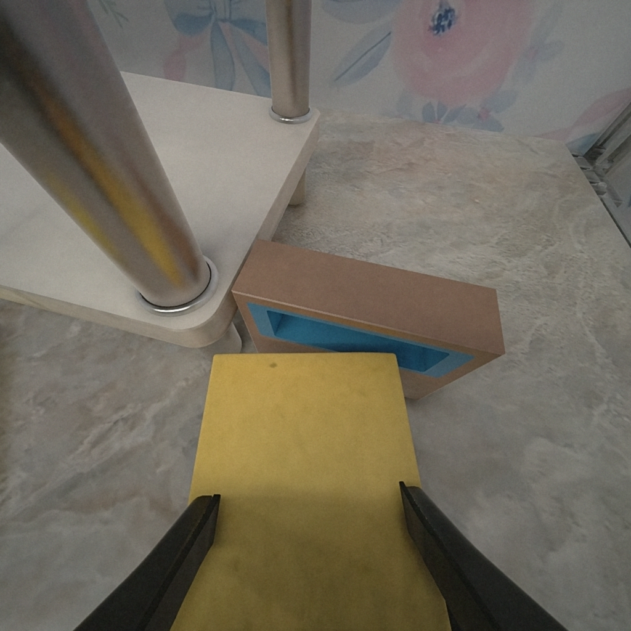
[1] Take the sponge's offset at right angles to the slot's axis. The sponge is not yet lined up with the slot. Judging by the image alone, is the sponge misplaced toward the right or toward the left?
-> Toward the left
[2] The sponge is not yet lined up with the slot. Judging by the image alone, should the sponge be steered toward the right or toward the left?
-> Toward the right
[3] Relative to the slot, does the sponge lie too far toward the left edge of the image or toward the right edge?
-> It lies too far toward the left edge.
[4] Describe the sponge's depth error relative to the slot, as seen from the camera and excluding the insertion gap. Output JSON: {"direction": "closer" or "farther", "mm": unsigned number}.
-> {"direction": "farther", "mm": 2.4}
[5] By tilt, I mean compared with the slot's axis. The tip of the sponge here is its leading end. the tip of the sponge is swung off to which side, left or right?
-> left
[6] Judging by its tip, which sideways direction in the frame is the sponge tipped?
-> Left
